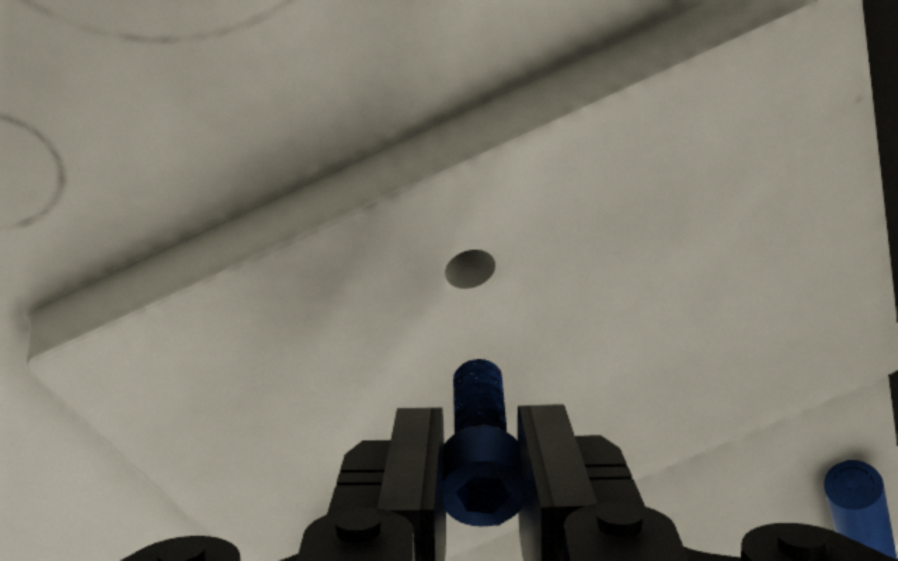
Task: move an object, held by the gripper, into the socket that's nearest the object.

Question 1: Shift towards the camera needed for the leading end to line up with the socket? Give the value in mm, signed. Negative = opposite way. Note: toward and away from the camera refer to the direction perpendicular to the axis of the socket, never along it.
4.1
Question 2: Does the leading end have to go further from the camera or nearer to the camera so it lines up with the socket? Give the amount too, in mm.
Nearer, 4.1 mm
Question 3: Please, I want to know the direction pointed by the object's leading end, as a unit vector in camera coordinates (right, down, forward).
[0.00, -0.51, 0.86]
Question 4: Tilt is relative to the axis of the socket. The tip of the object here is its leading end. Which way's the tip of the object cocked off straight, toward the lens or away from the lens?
Away
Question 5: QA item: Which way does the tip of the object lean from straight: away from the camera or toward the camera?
The tip leans 15° away from the camera.
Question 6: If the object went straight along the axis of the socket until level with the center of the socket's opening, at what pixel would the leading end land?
[450, 293]
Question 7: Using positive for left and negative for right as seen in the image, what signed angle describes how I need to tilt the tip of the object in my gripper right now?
9°
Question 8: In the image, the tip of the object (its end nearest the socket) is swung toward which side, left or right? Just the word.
right
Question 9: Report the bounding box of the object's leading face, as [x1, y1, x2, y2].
[453, 357, 502, 396]
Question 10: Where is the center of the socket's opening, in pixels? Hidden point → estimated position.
[470, 269]
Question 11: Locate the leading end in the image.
[477, 377]
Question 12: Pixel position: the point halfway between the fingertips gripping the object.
[481, 486]
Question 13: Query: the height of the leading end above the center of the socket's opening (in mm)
20.6 mm
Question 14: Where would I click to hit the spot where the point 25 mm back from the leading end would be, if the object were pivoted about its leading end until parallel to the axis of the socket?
[516, 498]
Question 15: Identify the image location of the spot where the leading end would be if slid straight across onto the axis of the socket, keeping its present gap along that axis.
[499, 352]
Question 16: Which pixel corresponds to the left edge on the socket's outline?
[446, 278]
